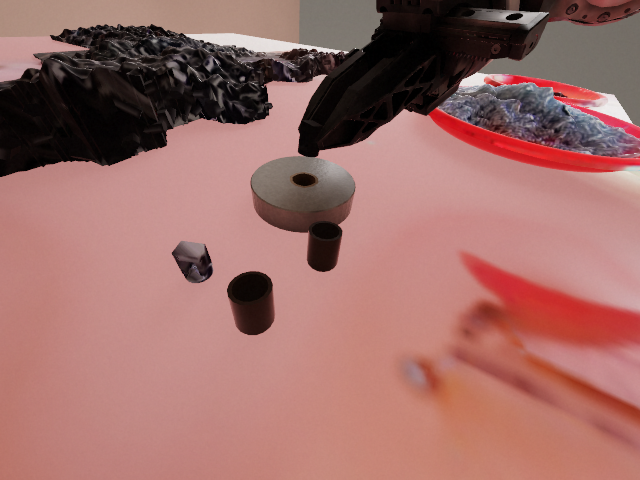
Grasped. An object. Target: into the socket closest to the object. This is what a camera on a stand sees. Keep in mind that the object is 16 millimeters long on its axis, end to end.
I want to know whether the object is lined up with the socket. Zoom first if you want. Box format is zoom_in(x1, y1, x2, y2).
zoom_in(250, 130, 360, 240)
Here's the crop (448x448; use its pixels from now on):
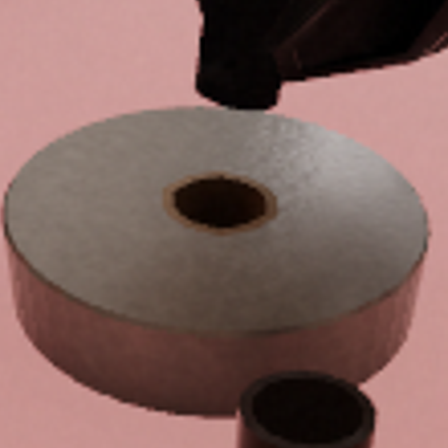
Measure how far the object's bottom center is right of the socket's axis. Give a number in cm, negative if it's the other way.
+0.2
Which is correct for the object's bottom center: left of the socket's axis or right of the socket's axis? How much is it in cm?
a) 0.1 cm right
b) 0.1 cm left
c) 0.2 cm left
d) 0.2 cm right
d
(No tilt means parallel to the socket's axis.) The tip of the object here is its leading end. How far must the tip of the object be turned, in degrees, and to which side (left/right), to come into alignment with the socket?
6 degrees, right
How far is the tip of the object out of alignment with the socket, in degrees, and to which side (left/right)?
6 degrees, left
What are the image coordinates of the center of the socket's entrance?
x=220, y=201
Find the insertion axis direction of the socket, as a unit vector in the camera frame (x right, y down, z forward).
[-0.08, 0.71, 0.70]
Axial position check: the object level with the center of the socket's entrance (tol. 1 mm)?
no
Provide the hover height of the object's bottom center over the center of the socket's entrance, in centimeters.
1.5 cm
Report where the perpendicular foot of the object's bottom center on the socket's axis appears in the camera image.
x=223, y=102
